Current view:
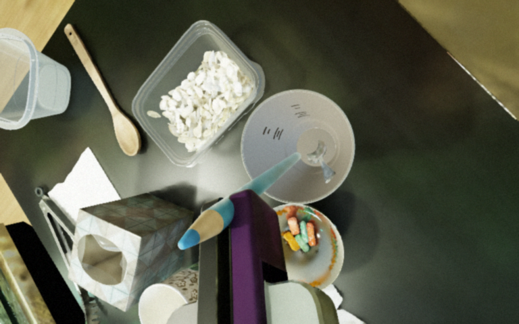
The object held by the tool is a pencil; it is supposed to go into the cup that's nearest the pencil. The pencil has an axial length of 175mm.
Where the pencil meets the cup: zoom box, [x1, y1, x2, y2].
[170, 20, 420, 270]
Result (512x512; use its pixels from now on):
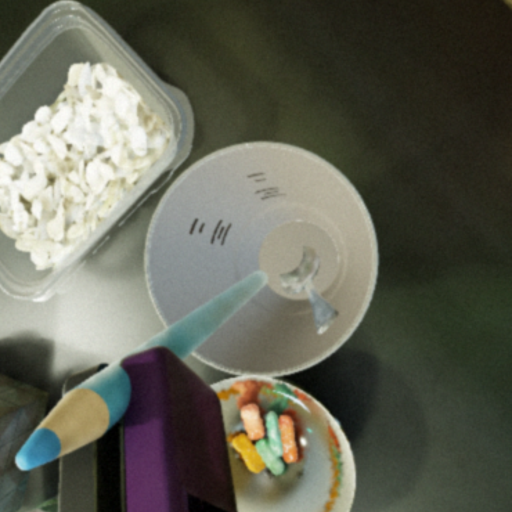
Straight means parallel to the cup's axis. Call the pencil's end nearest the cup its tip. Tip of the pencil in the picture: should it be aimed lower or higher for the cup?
lower
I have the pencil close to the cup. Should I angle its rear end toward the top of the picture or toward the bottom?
Top
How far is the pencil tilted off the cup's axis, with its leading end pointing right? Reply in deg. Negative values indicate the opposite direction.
-2.2
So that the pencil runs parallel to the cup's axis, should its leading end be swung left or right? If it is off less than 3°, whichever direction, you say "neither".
neither
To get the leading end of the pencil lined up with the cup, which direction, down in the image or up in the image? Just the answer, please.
up
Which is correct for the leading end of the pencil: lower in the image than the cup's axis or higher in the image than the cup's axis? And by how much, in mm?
lower, 7.0 mm
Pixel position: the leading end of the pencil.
(259, 278)
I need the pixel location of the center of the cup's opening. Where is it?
(253, 261)
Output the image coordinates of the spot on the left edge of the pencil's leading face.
(251, 278)
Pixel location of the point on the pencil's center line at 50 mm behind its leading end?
(238, 295)
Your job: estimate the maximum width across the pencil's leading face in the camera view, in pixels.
17 px
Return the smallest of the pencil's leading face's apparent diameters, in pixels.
17 px
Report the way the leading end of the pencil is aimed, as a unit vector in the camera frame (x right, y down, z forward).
[0.27, -0.13, 0.95]
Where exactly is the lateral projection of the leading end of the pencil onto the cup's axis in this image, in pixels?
(251, 261)
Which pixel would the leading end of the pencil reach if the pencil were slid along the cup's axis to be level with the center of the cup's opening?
(261, 278)
